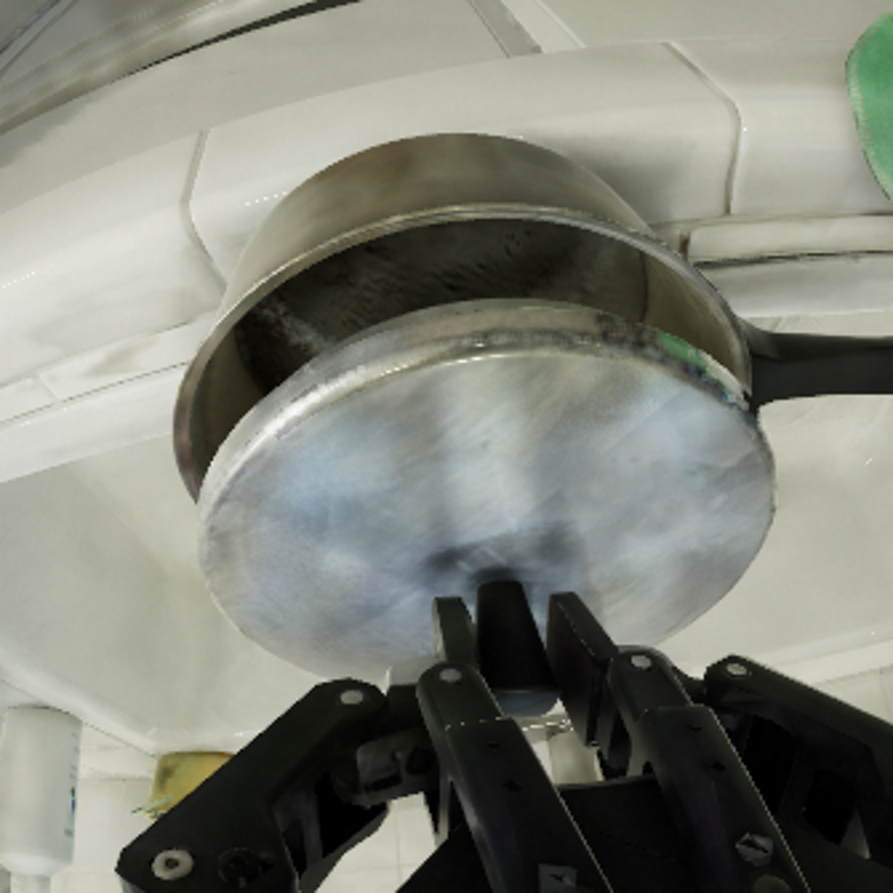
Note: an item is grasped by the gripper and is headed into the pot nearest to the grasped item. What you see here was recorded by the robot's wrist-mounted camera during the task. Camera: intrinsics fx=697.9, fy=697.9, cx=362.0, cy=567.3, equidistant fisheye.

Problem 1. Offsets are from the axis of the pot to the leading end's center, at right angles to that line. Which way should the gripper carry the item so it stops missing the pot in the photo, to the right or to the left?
It should carry it to the left.
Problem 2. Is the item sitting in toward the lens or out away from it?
out
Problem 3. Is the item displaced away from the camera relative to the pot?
Yes
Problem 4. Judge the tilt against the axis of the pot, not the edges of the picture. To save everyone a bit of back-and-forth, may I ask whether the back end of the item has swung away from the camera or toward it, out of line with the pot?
Toward
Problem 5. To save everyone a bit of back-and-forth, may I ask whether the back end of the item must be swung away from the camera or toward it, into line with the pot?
Away
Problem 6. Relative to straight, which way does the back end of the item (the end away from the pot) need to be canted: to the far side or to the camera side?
Far side
